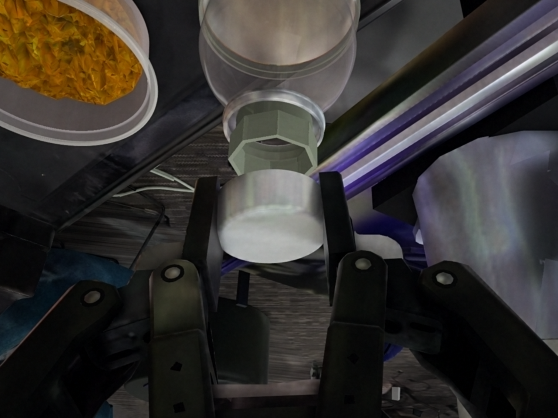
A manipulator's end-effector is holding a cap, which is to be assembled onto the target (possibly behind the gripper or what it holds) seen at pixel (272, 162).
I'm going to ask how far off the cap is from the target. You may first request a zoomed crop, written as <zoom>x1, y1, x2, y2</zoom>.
<zoom>130, 70, 320, 260</zoom>
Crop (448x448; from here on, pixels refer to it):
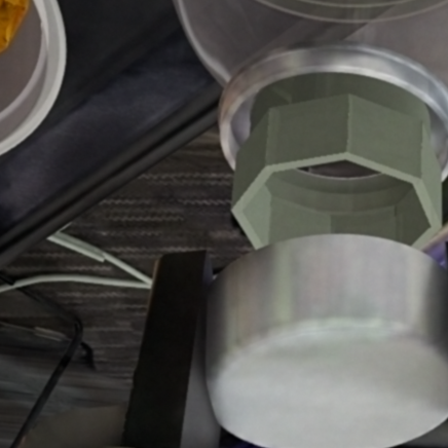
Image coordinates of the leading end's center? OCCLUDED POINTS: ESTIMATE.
x=331, y=309
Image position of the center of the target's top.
x=336, y=219
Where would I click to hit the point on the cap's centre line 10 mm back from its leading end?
x=334, y=373
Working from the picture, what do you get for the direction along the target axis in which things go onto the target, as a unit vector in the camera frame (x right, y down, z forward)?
[0.03, -0.85, 0.52]
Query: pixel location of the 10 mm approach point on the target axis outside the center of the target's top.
x=333, y=279
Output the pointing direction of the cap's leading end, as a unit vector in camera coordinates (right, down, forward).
[-0.05, -0.85, 0.53]
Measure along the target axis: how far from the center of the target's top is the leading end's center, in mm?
14 mm
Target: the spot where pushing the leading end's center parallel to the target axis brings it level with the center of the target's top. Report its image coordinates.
x=335, y=225
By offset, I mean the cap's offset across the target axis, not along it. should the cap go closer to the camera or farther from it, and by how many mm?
closer to the camera, 2 mm
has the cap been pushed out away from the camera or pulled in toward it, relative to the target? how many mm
pushed out away from the camera, 2 mm
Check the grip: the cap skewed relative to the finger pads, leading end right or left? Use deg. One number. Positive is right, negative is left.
-1
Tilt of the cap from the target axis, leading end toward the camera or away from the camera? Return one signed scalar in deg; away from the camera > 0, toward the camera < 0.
1
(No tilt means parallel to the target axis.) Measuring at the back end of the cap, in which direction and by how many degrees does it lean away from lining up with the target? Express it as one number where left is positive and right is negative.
-5°
